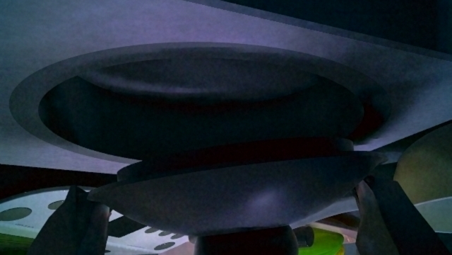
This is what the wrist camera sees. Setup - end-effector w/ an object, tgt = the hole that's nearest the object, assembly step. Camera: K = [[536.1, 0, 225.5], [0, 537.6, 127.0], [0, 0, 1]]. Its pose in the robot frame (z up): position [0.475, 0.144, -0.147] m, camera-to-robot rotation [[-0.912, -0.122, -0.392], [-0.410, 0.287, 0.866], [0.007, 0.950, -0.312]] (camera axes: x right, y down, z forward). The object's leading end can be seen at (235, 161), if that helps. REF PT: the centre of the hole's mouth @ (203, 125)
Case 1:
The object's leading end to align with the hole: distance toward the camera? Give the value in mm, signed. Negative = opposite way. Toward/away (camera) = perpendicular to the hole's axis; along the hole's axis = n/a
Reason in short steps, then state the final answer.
Leading end at (235, 161), hole at (203, 125)
Gap along the axis ≈ 6.2 mm
Pushed straight in, it lands at (234, 131)
Its miss has a component of 5.8 px away from the camera
Scale that way ≈ 1.53 px/mm
Offset = 5.8 / 1.53 = 3.8 mm
Answer: 3.8
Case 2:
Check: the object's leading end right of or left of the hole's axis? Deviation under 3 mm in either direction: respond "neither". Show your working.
Leading end at (235, 161), hole at (203, 125)
Gap along the axis ≈ 6.2 mm
Pushed straight in, it lands at (234, 131)
Its miss has a component of 31.5 px right
Scale that way ≈ 4.93 px/mm
Offset = 31.5 / 4.93 = 6.4 mm
Answer: Right
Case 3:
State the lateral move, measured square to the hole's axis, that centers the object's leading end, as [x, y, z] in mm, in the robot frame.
[7.4, -0.9, 0.0]
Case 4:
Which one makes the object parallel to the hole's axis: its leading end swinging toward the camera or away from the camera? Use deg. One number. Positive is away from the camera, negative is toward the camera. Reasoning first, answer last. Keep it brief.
If it were straight, the object would be seen about 75° from end-on
It's seen about 83° from end-on
Its back end leans 83 - 75 = 8° away from the camera, so its leading end points toward the camera
Answer: 8
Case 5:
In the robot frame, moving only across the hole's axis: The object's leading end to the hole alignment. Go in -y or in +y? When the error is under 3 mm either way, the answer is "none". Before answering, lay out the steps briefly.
Move right ≈ -6.4 mm, along [-0.92, -0.40, 0.00]
Move away from the camera ≈ -3.8 mm, along [-0.40, 0.92, 0.00]
y: -6.4 × -0.4 + -3.8 × 0.92 = -0.9 mm
Answer: none
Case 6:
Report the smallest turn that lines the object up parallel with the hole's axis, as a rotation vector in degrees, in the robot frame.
[4, 9, 0]
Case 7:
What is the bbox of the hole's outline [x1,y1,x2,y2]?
[38, 58, 363, 164]
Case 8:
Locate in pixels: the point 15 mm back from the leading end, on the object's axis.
(244, 236)
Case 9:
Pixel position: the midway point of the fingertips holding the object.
(228, 184)
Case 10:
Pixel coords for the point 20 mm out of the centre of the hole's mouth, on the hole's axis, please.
(202, 227)
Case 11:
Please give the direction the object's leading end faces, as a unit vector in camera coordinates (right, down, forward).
[-0.13, -0.98, 0.18]
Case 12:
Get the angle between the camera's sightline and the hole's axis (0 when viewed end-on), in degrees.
72°
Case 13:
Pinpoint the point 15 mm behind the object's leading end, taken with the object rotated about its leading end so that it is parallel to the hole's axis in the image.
(235, 236)
